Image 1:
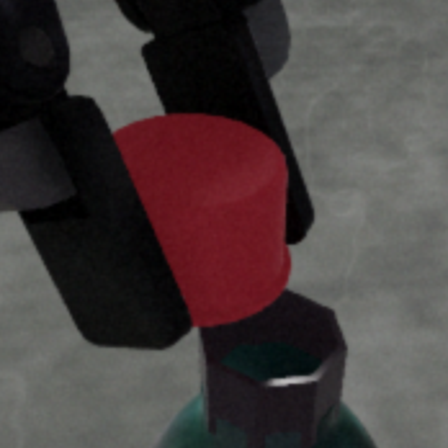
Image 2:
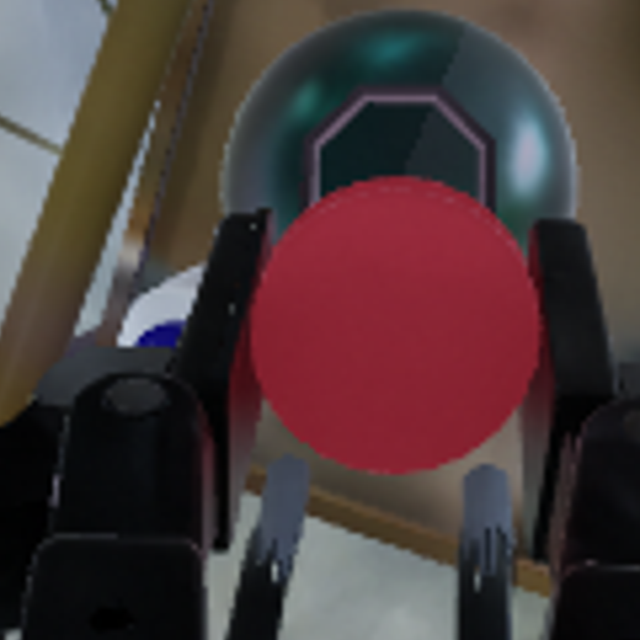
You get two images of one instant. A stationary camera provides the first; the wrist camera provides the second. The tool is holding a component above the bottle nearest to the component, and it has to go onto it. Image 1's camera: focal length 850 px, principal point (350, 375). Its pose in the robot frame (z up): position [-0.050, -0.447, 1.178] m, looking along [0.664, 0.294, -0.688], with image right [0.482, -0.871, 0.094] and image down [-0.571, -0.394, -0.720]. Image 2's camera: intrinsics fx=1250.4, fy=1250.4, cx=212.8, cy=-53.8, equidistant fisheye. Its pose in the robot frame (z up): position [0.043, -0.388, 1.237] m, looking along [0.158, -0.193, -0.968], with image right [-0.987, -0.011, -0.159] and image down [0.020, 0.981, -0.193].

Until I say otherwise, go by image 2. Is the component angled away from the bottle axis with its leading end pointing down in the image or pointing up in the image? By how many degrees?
0°
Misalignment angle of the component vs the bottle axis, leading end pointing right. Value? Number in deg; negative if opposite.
-1
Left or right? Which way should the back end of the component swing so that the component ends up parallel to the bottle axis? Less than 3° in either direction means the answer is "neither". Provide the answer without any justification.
neither
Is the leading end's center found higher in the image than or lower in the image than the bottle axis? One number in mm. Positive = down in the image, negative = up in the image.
16.0
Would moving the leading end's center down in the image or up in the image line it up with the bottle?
Up
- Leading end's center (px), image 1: (195, 265)
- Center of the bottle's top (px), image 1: (272, 334)
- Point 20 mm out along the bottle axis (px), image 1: (276, 238)
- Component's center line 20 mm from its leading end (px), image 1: (191, 162)
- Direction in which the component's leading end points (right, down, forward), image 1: [-0.09, 0.71, 0.70]
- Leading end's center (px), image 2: (396, 315)
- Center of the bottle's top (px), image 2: (399, 180)
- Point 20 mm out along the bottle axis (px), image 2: (397, 179)
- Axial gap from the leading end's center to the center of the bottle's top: 7.6 mm
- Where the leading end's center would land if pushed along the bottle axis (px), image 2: (397, 309)
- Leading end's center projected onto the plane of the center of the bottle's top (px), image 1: (196, 299)
